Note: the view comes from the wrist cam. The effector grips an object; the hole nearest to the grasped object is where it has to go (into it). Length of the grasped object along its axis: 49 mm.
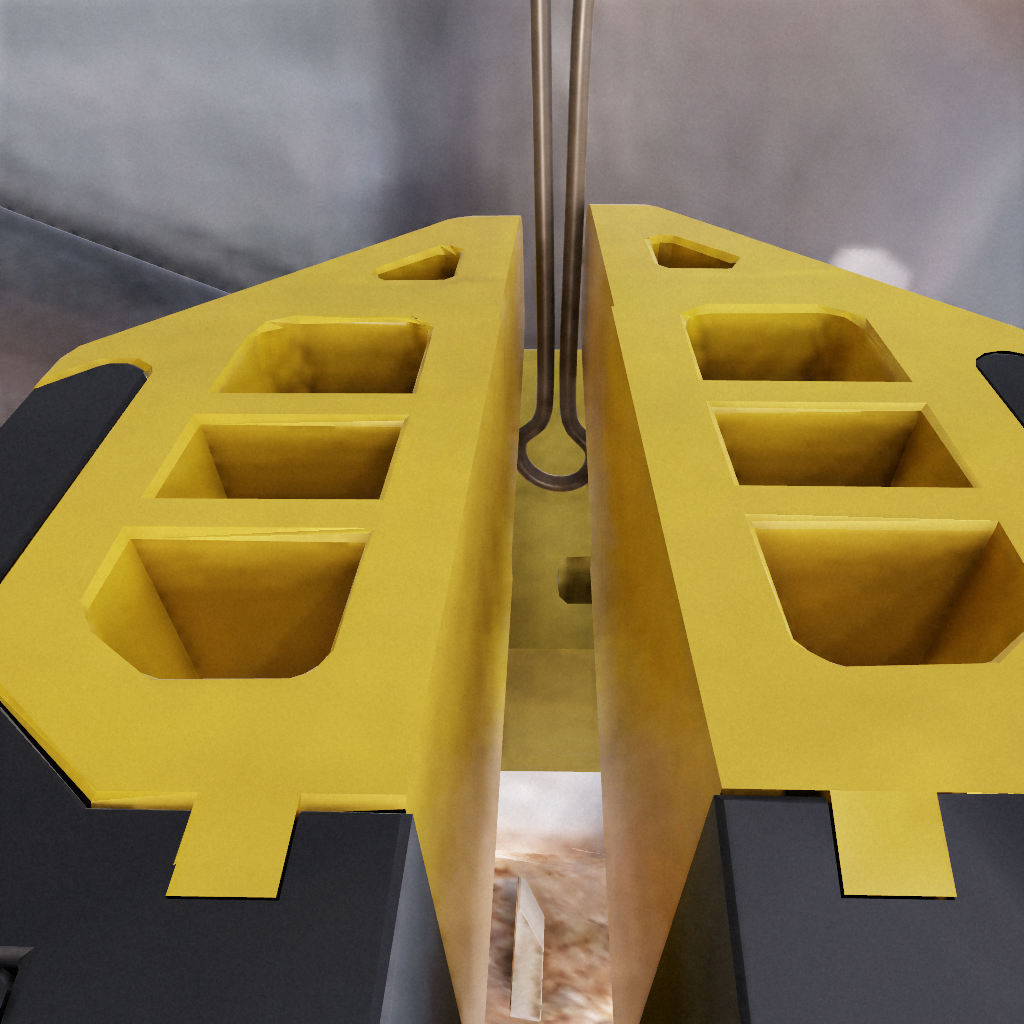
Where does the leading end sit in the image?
(555, 489)

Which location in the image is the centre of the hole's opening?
(617, 578)

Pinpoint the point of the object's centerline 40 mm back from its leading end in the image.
(559, 48)

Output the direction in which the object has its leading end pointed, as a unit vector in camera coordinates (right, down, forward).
[0.01, 0.76, 0.65]

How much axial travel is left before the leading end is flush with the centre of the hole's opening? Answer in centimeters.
1.55 cm

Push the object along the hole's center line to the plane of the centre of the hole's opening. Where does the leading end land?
(553, 571)

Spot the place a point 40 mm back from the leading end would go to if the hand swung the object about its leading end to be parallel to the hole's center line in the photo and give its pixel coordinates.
(559, 149)

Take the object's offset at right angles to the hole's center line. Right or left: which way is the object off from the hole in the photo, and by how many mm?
Left, 6.5 mm

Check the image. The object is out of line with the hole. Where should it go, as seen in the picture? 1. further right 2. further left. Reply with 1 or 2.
1

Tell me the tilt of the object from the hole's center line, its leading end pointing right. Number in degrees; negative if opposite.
1

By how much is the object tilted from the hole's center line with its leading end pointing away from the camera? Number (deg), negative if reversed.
-18

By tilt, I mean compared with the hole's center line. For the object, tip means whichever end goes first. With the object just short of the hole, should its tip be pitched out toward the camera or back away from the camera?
Back away from the camera
